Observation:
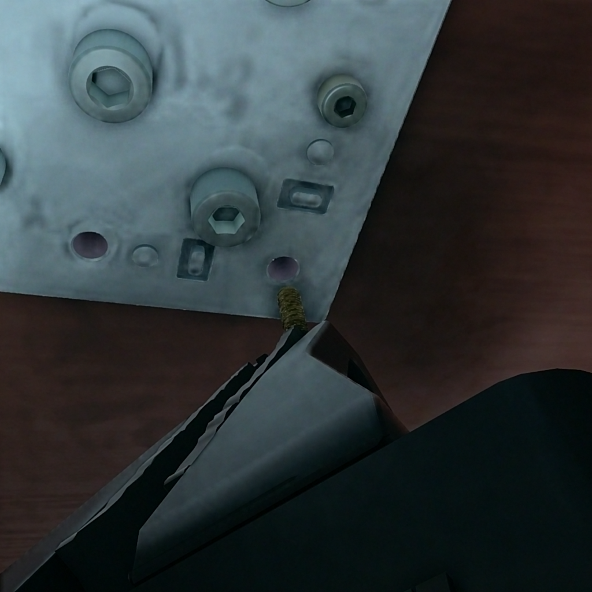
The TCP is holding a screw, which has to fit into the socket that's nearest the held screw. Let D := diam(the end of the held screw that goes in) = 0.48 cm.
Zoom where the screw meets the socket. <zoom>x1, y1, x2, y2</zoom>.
<zoom>240, 240, 340, 340</zoom>
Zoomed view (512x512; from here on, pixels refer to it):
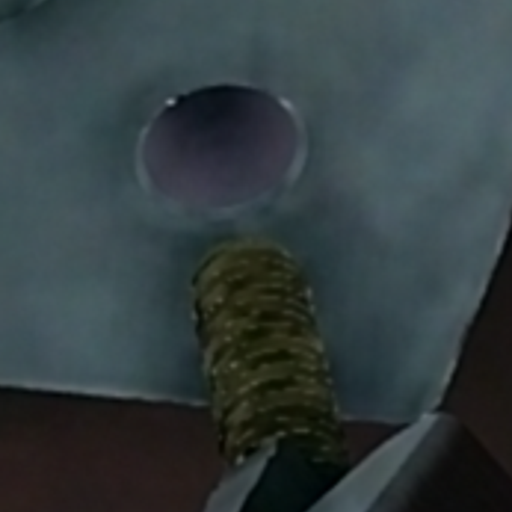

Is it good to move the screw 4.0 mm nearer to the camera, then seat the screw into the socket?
Yes. It's already straight, so go ahead.

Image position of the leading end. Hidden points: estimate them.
(245, 269)

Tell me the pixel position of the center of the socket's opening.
(221, 152)

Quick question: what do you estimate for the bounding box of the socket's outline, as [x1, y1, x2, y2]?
[143, 89, 298, 213]

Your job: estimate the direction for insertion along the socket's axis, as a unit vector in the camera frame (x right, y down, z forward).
[-0.16, -0.65, 0.75]

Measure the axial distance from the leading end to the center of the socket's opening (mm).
3.0 mm

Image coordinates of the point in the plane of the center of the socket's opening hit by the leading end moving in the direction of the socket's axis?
(235, 224)
